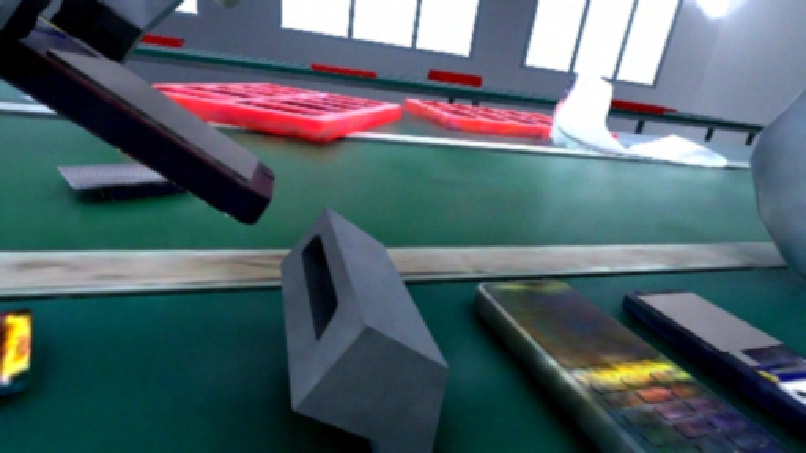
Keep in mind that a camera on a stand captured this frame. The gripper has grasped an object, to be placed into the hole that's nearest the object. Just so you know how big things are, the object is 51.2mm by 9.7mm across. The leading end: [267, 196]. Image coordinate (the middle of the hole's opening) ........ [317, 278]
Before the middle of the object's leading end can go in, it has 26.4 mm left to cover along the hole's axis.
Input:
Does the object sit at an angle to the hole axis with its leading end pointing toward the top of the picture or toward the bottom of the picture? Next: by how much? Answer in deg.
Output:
Down, 1°
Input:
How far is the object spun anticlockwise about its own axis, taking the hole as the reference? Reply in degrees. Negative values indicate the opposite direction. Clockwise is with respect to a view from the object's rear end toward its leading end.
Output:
5
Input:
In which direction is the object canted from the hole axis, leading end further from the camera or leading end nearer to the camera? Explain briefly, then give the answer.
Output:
If it were straight, the object would be seen about 78° from end-on
It's seen about 85° from end-on
Its rear end leans 85 - 78 = 7° further from the camera, so its leading end points nearer to the camera
So: Nearer
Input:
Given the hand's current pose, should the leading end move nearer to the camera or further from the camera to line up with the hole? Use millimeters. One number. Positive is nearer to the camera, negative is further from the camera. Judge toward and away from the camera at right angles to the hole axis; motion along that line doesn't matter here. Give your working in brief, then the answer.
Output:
Leading end at [267, 196], hole at [317, 278]
Gap along the axis ≈ 26.4 mm
Pushed straight in, it lands at [335, 239]
Its miss has a component of 4.9 px further from the camera
Scale that way ≈ 1.19 px/mm
Offset = 4.9 / 1.19 = 4.1 mm
So: 4.1
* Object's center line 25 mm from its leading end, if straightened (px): [190, 148]
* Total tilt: 7°
